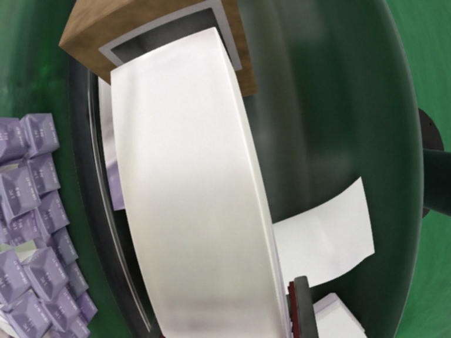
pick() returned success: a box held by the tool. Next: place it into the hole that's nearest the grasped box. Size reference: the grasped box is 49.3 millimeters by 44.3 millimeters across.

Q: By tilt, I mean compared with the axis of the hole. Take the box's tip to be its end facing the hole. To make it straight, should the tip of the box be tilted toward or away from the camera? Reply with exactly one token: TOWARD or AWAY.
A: AWAY

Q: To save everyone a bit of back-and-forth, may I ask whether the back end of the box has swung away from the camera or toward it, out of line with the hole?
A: Away

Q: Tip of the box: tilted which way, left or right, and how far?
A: 4° to the left

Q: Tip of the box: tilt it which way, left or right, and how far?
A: 4° to the right

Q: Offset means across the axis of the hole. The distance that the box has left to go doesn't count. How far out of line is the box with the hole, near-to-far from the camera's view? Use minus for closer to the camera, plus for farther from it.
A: -6 mm

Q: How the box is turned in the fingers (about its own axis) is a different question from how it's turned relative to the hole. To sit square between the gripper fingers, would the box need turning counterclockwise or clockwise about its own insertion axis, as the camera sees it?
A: Counterclockwise

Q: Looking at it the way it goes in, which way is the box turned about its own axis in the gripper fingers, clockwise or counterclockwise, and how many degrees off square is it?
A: 2° clockwise
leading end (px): x=178, y=70
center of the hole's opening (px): x=176, y=56
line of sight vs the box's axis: 57 degrees
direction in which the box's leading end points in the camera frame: [-0.22, -0.97, 0.10]
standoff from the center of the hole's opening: 16 mm
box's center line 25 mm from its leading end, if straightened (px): x=183, y=114
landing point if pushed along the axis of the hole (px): x=176, y=49
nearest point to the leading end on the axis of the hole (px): x=178, y=78
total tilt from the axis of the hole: 8 degrees
